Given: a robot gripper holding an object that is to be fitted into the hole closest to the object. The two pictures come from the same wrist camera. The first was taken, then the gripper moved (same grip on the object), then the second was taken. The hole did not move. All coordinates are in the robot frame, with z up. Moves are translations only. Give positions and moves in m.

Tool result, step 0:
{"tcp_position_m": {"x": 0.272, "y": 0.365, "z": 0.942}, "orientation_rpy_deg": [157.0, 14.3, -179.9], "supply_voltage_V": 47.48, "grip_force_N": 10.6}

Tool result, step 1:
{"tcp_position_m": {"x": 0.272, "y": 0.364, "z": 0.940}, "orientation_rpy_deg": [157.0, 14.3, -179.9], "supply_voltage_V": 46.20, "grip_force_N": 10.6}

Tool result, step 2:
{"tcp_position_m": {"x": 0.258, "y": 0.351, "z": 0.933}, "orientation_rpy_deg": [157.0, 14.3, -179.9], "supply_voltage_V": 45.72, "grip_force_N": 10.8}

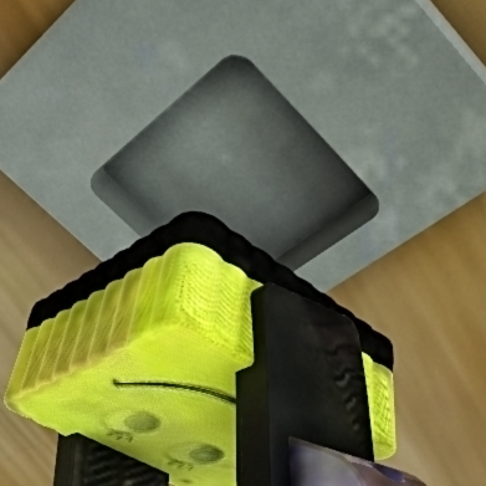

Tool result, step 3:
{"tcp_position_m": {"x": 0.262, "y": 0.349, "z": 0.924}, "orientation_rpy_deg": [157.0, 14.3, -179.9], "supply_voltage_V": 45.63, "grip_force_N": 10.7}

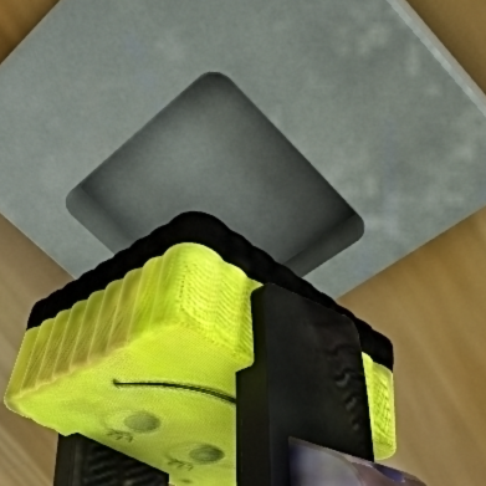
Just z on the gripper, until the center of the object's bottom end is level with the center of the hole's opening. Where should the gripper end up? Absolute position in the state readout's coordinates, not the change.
{"x": 0.262, "y": 0.349, "z": 0.881}

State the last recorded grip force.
10.7 N
